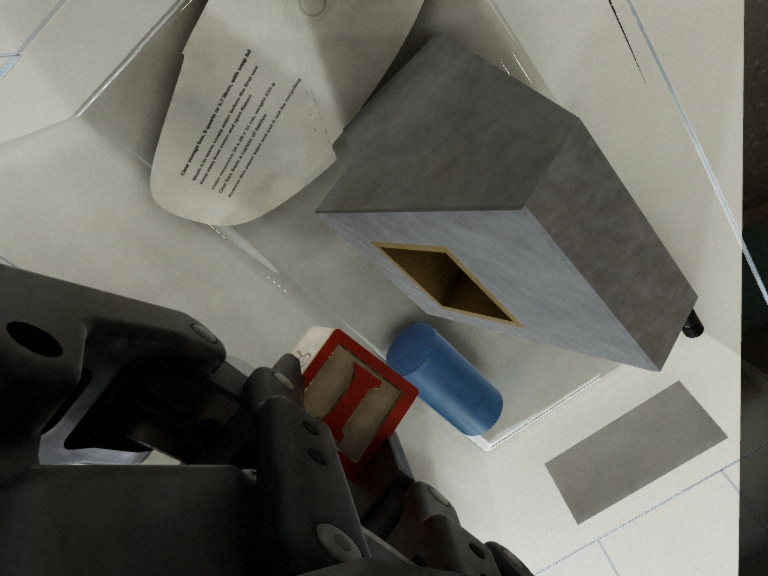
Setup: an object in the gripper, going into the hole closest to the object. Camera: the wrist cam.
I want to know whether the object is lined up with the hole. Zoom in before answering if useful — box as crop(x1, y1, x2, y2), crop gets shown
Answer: crop(260, 170, 610, 520)
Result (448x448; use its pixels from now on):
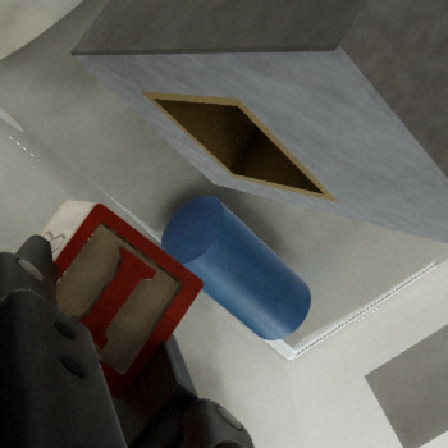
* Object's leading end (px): (131, 237)
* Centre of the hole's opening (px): (235, 144)
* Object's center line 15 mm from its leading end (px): (92, 292)
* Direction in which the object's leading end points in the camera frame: [0.56, -0.79, 0.24]
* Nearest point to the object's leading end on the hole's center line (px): (163, 254)
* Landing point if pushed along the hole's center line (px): (200, 133)
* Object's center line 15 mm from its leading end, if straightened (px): (93, 293)
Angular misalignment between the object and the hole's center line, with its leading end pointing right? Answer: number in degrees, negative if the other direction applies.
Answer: 1
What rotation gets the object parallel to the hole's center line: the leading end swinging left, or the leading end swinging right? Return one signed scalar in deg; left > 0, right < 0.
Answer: 1
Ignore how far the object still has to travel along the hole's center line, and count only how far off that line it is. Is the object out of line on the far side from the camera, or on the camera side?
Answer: On the far side from the camera, 7.3 mm.
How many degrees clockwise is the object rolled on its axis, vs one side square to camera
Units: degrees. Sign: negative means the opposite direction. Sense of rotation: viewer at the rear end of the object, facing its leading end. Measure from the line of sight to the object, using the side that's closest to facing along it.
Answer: 17
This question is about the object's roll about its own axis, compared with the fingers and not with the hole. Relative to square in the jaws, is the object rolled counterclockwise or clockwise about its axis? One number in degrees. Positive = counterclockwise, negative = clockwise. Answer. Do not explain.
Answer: -5
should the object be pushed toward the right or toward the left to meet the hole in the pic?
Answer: toward the right
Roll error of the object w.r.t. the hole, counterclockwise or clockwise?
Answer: Counterclockwise
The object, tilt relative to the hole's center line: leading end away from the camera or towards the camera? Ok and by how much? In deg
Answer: 1° away
